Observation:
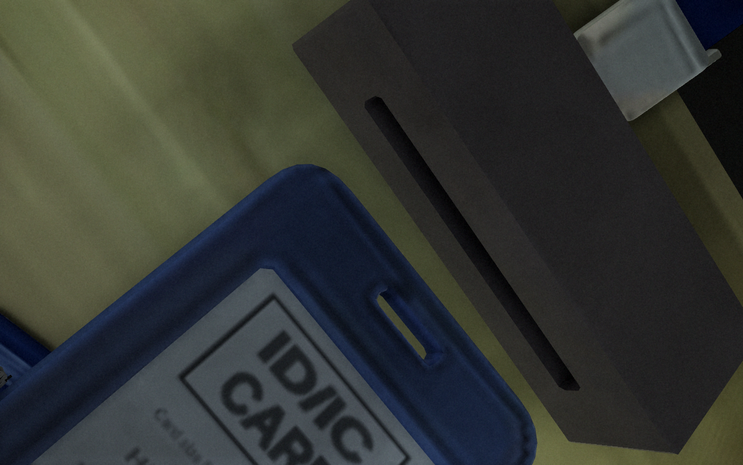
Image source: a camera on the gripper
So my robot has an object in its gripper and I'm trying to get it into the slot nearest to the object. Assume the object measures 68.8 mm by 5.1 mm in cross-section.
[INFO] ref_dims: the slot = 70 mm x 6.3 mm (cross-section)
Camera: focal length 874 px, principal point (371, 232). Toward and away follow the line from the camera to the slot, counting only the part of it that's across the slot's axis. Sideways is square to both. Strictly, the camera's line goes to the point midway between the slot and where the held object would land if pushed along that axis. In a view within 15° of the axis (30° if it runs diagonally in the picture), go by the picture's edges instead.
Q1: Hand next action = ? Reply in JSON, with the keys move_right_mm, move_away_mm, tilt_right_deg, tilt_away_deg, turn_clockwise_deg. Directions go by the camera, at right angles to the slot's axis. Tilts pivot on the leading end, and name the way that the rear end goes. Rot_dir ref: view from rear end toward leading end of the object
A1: {"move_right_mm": -0.5, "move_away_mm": 4.2, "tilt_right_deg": 1, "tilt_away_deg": -4, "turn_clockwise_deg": 7}
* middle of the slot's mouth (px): (475, 251)
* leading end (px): (433, 297)
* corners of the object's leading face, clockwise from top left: (320, 168), (330, 161), (543, 425), (528, 425)
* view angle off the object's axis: 66 degrees
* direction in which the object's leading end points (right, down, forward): [0.68, -0.61, 0.40]
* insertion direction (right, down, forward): [0.65, -0.59, 0.47]
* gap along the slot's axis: 15.7 mm
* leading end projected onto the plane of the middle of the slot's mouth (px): (485, 244)
